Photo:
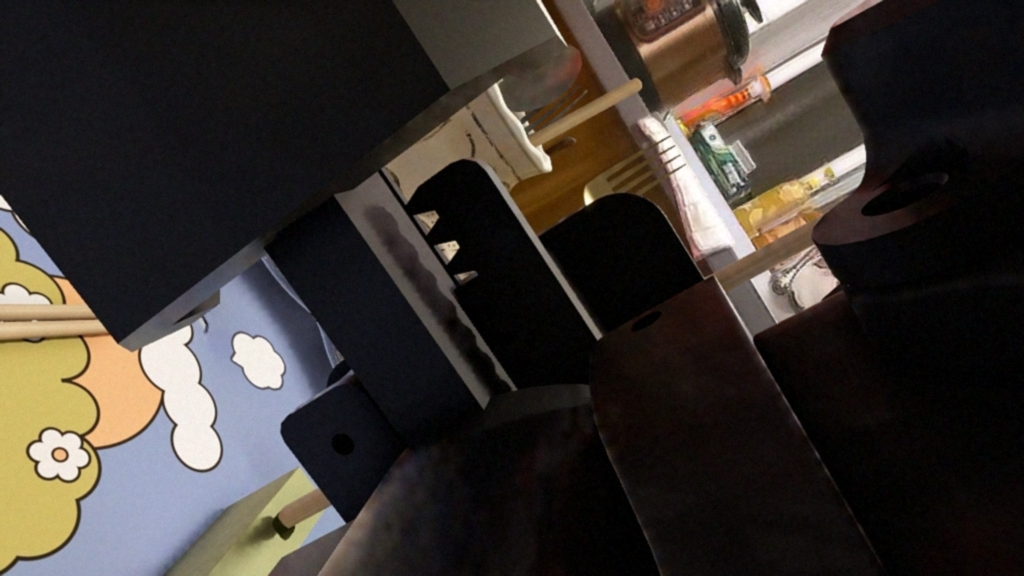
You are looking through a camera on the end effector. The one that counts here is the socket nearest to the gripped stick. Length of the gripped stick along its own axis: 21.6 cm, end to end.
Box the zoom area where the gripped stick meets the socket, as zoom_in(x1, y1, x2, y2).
zoom_in(230, 466, 340, 576)
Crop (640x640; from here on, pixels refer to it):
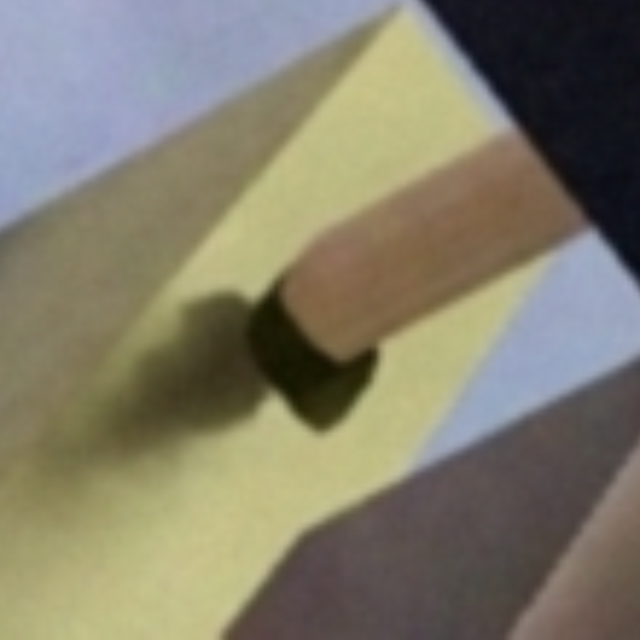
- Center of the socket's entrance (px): (313, 344)
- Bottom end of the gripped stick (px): (327, 298)
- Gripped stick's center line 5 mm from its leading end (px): (390, 264)
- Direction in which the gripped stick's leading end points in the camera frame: [-0.81, 0.49, 0.31]

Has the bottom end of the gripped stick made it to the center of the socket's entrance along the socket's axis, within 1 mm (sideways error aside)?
No
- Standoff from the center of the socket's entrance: 6 mm
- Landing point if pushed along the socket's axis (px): (248, 341)
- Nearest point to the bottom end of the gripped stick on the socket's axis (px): (391, 302)

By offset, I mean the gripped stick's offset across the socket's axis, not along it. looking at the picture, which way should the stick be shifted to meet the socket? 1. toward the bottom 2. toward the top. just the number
1

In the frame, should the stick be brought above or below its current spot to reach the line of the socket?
Below

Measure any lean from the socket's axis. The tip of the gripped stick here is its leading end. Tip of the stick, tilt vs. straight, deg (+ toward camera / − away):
-5°

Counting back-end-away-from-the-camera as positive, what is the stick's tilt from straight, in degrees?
-5 degrees

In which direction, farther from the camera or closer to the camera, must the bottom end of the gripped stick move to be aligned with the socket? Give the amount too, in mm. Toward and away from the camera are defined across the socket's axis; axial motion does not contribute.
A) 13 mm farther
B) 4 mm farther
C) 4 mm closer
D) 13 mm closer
B

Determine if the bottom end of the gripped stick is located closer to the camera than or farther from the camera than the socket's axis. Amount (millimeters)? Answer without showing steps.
Closer, 4 mm
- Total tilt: 5 degrees
